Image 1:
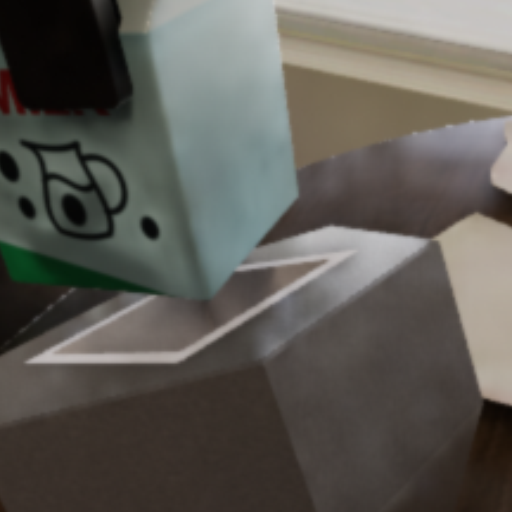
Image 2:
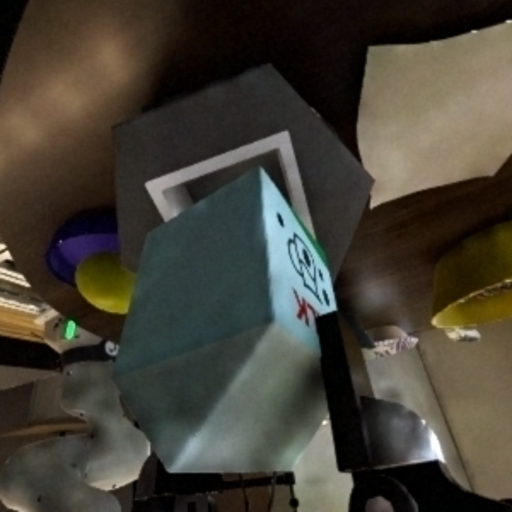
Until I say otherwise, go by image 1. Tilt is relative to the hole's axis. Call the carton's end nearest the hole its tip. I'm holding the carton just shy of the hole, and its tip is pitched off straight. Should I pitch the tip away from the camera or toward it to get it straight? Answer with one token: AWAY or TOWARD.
TOWARD
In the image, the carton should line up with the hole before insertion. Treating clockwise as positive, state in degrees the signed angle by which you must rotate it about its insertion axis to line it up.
+14.9°
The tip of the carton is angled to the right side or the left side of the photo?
It is angled to the left side.
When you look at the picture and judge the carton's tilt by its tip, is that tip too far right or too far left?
The tip is too far left.
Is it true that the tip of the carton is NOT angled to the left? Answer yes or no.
no
